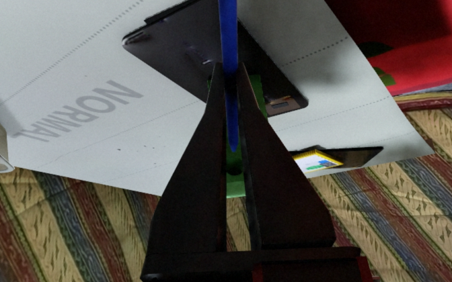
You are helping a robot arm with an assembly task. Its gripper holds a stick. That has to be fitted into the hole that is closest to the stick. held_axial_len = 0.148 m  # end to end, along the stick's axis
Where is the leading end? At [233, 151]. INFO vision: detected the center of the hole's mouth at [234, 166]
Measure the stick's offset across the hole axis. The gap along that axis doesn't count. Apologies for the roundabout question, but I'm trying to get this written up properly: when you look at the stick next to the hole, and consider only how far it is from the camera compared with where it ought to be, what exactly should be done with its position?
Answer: Move it closer to the camera

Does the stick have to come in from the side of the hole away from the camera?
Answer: Yes

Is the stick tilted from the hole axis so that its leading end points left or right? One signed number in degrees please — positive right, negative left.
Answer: 1

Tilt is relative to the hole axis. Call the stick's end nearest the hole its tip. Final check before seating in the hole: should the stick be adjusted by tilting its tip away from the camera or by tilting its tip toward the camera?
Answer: It should be adjusted by tilting its tip 8° away from the camera.

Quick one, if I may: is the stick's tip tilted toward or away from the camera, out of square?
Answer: Toward
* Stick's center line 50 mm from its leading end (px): [231, 103]
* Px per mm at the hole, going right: 1.7
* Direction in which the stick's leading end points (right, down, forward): [0.06, 0.49, 0.87]
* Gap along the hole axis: 3.6 mm
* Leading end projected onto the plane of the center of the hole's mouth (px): [233, 153]
